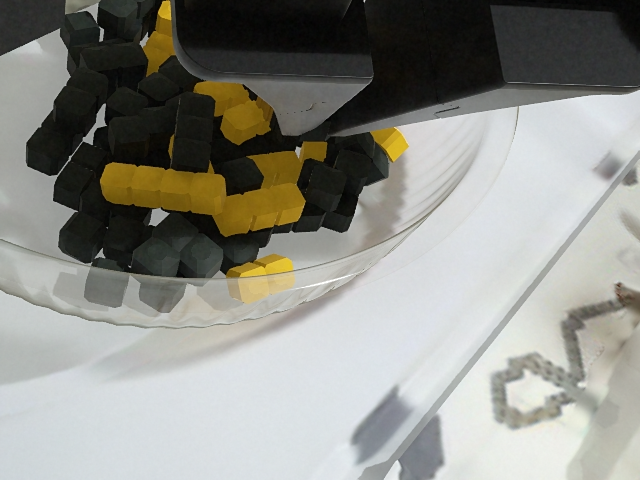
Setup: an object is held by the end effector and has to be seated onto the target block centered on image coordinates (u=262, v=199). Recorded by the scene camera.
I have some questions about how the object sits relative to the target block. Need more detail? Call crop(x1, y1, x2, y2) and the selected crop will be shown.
crop(160, 10, 400, 250)
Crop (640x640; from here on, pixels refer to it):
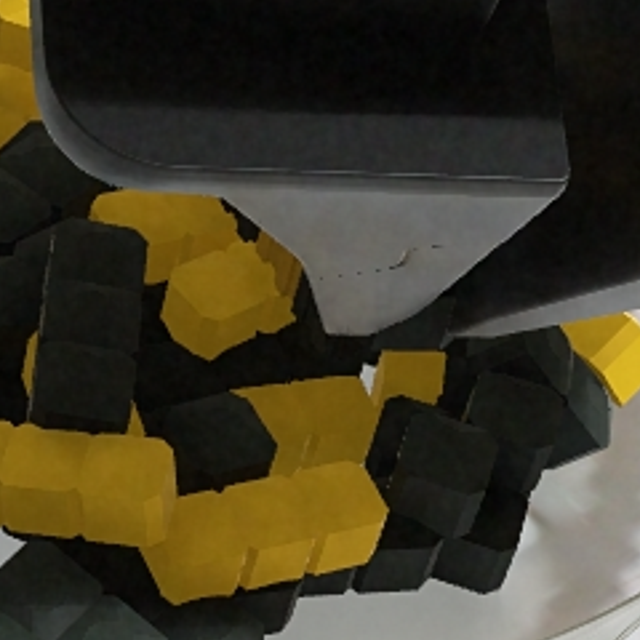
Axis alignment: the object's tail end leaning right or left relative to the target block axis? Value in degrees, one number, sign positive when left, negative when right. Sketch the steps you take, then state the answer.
Leading end at [396, 313]
10 mm back along its center line: [421, 227]
If it were straight, that would be at [425, 227]
The difference has a component of 2.9 px left
At about 12.49 px/mm, that's 2.9 / 12.49 = 0.2 mm
Its tail end leans asin(0.2 / 10) = 1° that way, so its leading end points right
So: 1
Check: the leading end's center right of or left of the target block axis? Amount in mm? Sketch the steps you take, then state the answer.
Leading end at [396, 313], target block at [273, 504]
Gap along the axis ≈ 22.1 mm
Pushed straight on, it lands at [340, 484]
Its miss has a component of 57.8 px right
Scale that way ≈ 11.34 px/mm
Offset = 57.8 / 11.34 = 5.1 mm
So: right, 5.1 mm
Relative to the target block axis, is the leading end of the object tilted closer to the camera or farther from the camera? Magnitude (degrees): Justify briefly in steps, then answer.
Leading end at [396, 313]
10 mm back along its center line: [421, 227]
If it were straight, that would be at [425, 227]
The difference has a component of 1.3 px closer to the camera
At about 8.39 px/mm, that's 1.3 / 8.39 = 0.2 mm
Its tail end leans asin(0.2 / 10) = 1° that way, so its leading end points farther from the camera
So: farther, 1 degree
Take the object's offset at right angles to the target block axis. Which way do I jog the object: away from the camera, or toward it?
toward
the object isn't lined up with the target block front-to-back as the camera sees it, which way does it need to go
forward, toward the camera
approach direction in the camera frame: [-0.24, 0.61, 0.76]
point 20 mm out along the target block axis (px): [320, 349]
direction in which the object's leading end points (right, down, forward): [-0.21, 0.60, 0.77]
